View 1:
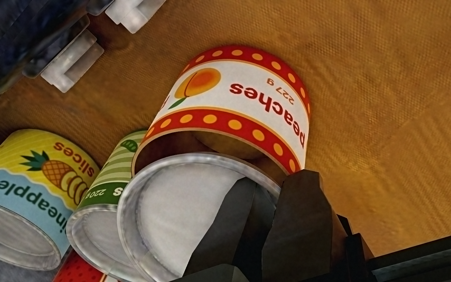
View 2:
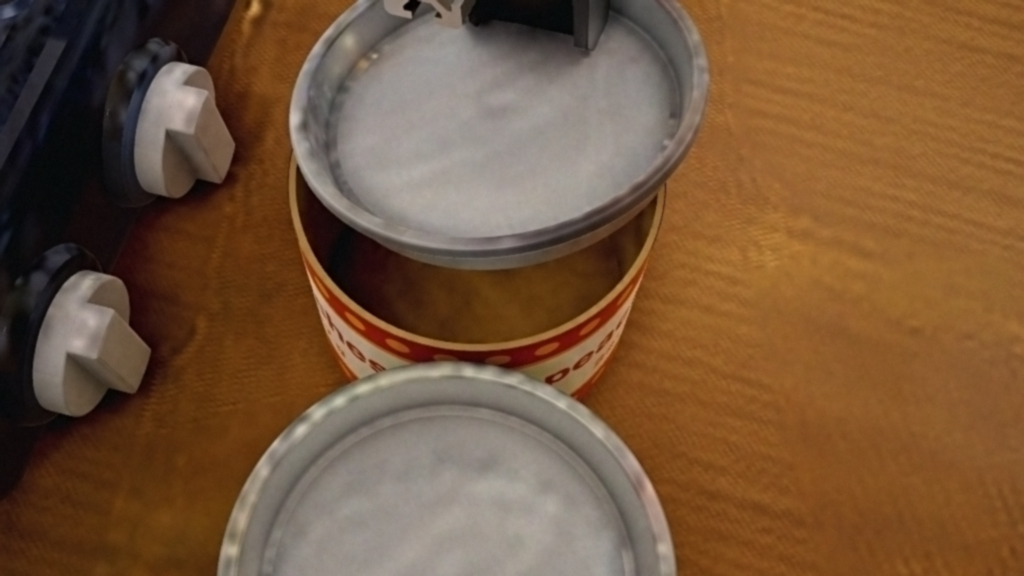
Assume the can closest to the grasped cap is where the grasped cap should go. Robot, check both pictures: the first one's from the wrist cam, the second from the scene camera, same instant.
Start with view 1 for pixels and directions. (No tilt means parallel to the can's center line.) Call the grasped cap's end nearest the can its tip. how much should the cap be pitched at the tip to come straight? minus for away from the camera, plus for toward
+16°
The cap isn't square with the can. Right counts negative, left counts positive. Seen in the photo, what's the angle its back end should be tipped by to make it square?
-4°
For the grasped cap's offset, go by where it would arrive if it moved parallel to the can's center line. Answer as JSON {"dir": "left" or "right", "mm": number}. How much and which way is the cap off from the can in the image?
{"dir": "right", "mm": 4.5}
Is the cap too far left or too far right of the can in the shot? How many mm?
Right, 4.5 mm
